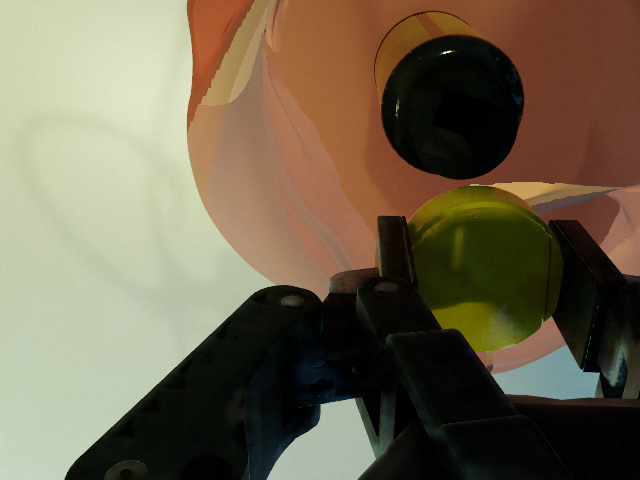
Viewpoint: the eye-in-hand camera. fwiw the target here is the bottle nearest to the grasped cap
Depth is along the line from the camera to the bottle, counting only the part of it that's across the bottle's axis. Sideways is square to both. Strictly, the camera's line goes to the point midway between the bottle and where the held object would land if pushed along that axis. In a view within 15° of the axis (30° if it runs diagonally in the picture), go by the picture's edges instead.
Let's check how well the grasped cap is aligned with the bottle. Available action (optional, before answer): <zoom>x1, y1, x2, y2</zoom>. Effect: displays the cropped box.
<zoom>300, 40, 640, 380</zoom>
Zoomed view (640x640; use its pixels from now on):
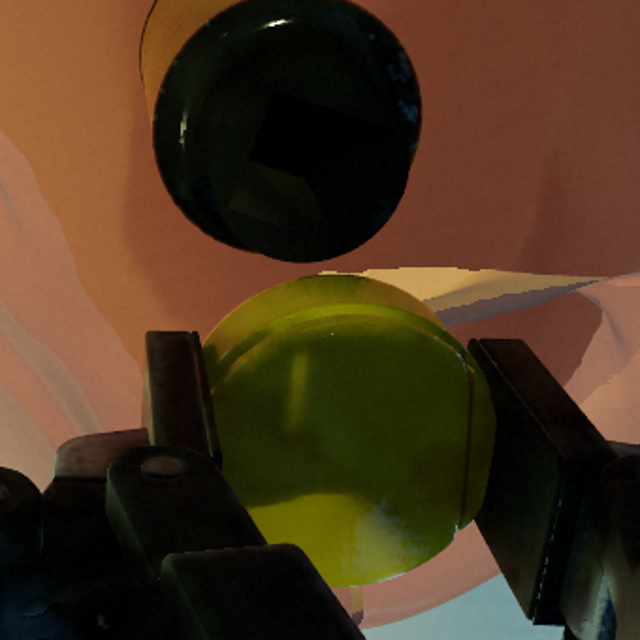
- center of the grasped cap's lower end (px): (322, 406)
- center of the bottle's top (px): (310, 170)
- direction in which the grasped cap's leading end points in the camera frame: [0.03, -0.42, 0.91]
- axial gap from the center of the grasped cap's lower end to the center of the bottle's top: 44 mm
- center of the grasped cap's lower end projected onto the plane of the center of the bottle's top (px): (279, 292)
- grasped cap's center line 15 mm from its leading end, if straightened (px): (342, 459)
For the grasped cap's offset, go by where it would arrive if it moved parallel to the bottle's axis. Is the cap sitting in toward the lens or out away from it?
out
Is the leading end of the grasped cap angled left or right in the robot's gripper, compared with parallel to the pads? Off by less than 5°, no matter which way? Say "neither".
neither
